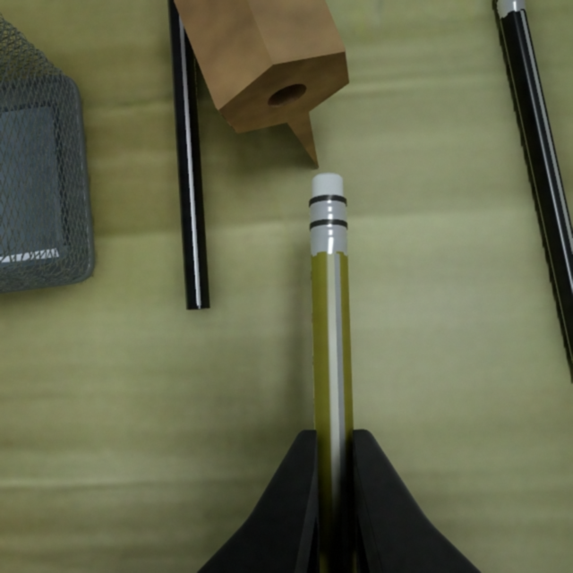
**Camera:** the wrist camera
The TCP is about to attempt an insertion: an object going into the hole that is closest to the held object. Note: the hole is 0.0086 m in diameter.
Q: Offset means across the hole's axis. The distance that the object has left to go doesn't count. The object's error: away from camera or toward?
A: Away from the camera.
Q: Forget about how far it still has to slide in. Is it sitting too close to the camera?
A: No
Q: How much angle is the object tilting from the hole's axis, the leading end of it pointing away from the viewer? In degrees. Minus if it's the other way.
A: 9
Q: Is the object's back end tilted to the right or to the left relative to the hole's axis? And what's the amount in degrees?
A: Left, 19°
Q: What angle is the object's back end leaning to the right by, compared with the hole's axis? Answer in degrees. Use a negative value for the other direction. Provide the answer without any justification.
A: -19
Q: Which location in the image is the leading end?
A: (327, 177)
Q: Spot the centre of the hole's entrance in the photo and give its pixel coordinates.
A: (287, 96)
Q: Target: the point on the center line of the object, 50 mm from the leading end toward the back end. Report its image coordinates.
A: (333, 419)
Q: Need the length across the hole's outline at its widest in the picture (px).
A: 42 px
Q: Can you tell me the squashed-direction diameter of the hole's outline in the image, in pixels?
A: 17 px
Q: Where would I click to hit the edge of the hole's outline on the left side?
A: (267, 104)
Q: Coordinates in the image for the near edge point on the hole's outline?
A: (283, 87)
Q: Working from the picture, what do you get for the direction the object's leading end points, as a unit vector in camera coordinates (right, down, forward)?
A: [-0.01, -0.98, 0.18]
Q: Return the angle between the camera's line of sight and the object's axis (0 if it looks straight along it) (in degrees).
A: 69°
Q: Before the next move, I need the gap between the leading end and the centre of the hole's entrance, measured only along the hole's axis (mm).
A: 17.8 mm
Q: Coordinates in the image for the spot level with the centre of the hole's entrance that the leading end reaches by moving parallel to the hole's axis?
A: (296, 101)
